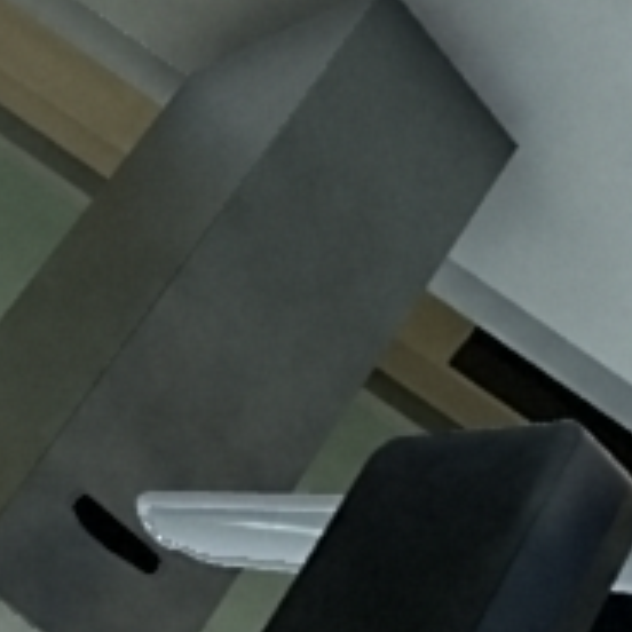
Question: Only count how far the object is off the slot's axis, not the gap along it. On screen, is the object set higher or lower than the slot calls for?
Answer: higher

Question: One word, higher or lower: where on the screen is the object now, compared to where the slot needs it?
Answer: higher

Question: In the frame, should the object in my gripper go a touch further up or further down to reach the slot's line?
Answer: down

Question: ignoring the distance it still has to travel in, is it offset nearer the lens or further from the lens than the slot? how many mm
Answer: further from the lens, 3 mm

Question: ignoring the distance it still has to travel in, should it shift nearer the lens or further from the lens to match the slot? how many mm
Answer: nearer the lens, 3 mm
